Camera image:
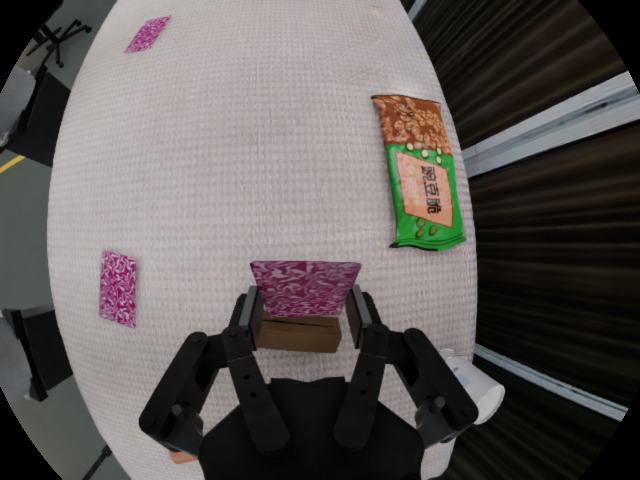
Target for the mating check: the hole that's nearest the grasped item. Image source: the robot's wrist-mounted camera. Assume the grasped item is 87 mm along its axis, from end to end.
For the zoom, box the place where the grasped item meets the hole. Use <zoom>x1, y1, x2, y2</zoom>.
<zoom>200, 190, 390, 380</zoom>
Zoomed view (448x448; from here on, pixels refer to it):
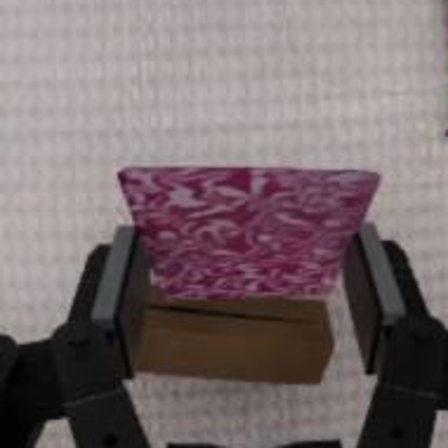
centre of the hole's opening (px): [218, 313]
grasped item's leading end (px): [247, 298]
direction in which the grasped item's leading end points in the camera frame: [-0.06, 0.59, 0.81]
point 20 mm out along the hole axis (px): [226, 272]
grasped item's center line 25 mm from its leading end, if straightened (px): [260, 242]
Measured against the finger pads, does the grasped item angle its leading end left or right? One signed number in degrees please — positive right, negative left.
0
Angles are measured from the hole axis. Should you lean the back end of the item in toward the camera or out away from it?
away
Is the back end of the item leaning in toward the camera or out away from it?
toward
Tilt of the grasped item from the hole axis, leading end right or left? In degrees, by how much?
5 degrees right
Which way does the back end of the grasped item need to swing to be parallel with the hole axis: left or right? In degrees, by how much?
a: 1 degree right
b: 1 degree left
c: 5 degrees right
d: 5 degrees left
c
